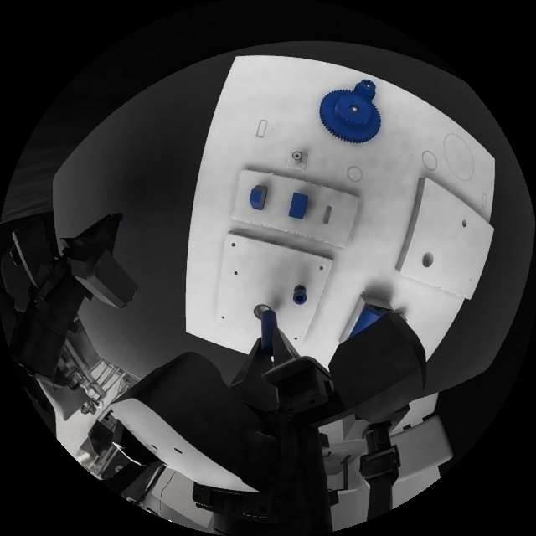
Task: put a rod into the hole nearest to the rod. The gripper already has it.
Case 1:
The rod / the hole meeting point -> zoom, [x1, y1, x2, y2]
[210, 260, 310, 360]
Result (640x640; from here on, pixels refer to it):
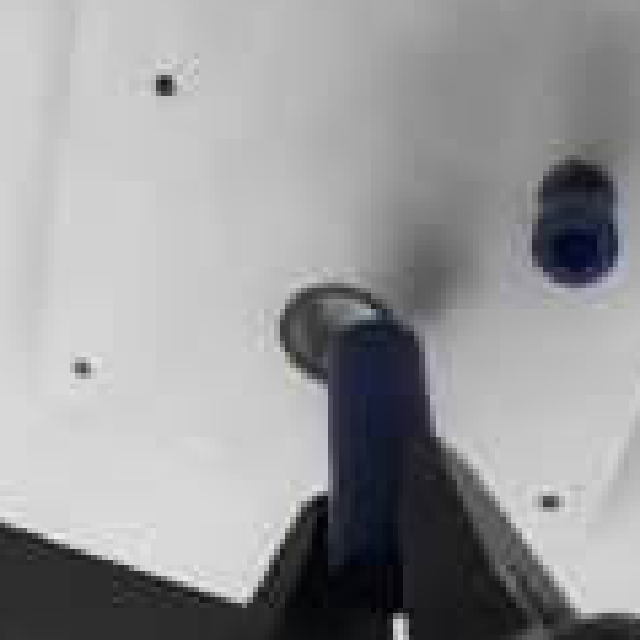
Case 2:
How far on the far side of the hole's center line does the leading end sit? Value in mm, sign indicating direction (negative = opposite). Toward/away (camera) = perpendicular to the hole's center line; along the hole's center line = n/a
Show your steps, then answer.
Leading end at (374, 354), hole at (338, 337)
Gap along the axis ≈ 9.4 mm
Pushed straight in, it lands at (384, 325)
Its miss has a component of 25.9 px to the near side
Scale that way ≈ 4.82 px/mm
Offset = 25.9 / 4.82 = 5.4 mm
Final answer: -5.4
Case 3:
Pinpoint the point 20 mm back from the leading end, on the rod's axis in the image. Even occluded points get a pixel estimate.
(381, 437)
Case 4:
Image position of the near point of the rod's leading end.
(389, 317)
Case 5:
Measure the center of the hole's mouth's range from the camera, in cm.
21.0 cm
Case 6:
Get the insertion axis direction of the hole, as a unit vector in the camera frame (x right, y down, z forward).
[0.17, -0.31, 0.94]
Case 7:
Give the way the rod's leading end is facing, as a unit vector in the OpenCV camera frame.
[-0.05, -0.43, 0.90]
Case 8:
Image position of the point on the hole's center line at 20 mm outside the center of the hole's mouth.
(314, 401)
